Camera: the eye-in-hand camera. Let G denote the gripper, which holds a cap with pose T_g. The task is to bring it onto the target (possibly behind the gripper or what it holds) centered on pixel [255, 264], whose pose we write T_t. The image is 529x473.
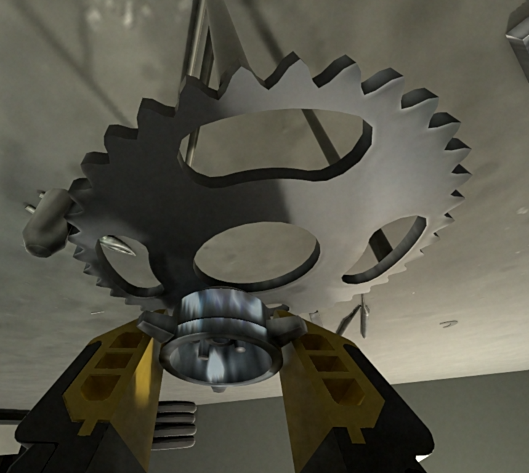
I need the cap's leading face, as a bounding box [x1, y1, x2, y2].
[182, 284, 260, 329]

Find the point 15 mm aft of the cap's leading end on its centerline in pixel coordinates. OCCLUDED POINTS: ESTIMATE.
(220, 335)

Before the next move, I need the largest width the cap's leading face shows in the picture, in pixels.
79

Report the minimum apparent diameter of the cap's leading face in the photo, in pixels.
45

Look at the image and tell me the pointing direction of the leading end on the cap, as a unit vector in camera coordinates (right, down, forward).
[0.04, -0.64, 0.77]

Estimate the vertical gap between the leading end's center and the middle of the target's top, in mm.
7

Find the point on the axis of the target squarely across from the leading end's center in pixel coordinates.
(258, 277)

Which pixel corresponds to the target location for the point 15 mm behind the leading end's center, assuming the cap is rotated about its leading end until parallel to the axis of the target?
(223, 337)

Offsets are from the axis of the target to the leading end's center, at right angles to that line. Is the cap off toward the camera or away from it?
away

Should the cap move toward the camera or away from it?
toward

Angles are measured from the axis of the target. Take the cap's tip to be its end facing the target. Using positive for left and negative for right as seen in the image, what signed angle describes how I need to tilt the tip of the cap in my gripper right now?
3°

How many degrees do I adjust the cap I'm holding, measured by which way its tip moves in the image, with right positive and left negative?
-3°

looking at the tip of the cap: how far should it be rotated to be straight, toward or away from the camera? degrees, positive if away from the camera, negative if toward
-11°
